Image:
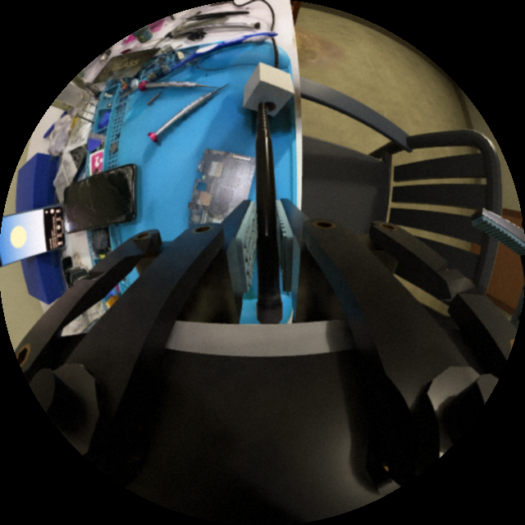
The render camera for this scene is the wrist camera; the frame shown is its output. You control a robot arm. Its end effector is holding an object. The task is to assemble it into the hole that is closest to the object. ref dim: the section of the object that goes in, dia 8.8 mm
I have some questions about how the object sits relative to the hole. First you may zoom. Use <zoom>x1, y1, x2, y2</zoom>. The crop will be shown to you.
<zoom>200, 70, 300, 170</zoom>
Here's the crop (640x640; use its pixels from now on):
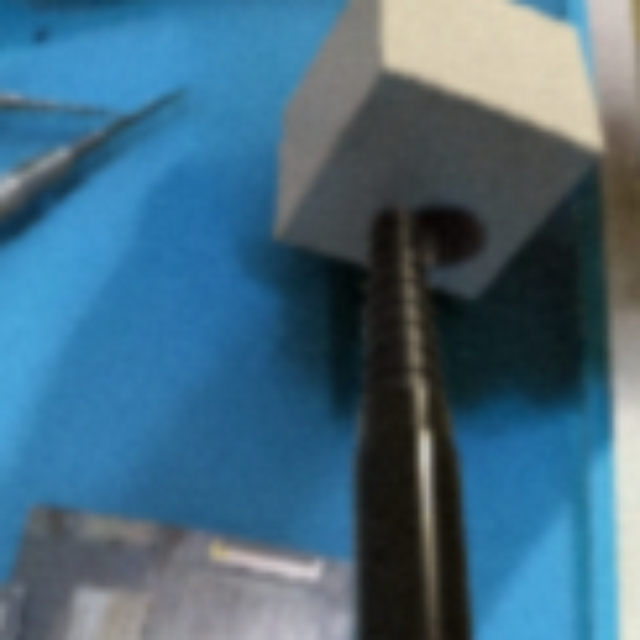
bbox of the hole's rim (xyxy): [398, 207, 483, 264]

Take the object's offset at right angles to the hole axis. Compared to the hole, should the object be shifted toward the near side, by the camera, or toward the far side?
Toward the far side, 6 mm.

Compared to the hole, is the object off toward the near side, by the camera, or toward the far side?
Toward the near side, 6 mm.
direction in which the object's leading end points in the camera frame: [-0.03, -1.00, -0.03]
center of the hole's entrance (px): (440,236)
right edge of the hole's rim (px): (483,236)
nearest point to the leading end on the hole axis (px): (441,252)
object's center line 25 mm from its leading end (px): (400,348)

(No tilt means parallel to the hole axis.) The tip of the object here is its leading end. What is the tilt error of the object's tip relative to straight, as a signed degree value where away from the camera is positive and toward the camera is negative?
-2°
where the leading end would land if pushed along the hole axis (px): (393,204)
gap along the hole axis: 4 mm

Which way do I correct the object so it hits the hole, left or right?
right

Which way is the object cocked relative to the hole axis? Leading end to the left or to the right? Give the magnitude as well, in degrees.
1° left
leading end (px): (393,219)
